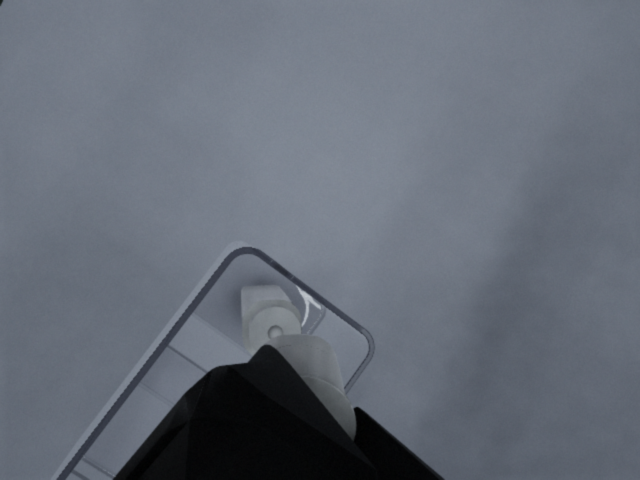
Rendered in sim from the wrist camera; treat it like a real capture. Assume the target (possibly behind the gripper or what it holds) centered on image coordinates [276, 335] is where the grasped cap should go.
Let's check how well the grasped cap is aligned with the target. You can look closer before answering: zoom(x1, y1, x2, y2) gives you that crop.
zoom(210, 290, 360, 440)
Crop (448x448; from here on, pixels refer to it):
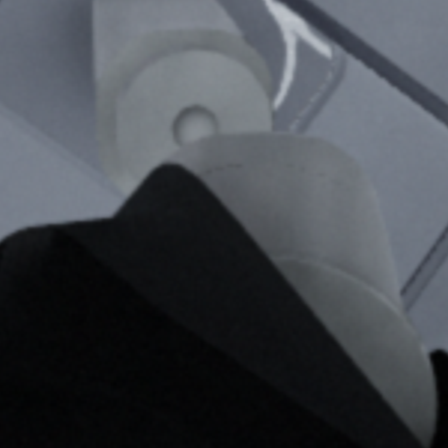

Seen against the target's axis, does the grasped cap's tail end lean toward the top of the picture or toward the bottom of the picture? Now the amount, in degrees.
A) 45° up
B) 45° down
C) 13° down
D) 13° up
C

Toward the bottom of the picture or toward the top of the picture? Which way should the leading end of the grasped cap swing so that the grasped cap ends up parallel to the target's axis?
Down

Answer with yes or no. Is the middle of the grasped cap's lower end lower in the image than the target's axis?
Yes

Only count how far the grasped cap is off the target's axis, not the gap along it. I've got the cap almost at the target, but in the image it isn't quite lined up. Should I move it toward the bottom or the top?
top

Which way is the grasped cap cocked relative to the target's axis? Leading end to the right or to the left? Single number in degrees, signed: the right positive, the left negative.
+7

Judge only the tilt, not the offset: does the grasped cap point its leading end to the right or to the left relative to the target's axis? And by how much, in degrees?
Right, 7°
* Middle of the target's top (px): (197, 134)
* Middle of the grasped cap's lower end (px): (258, 243)
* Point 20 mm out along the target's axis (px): (216, 173)
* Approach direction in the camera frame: [-0.18, -0.02, 0.98]
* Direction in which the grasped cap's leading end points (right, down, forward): [-0.06, -0.25, 0.97]
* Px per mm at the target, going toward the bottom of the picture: 8.3

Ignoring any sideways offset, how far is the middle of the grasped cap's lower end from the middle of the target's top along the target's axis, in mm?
Hard to tell from nearly end-on: probably 26 to 45 mm. A side view would settle it.
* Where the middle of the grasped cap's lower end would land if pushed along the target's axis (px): (211, 147)
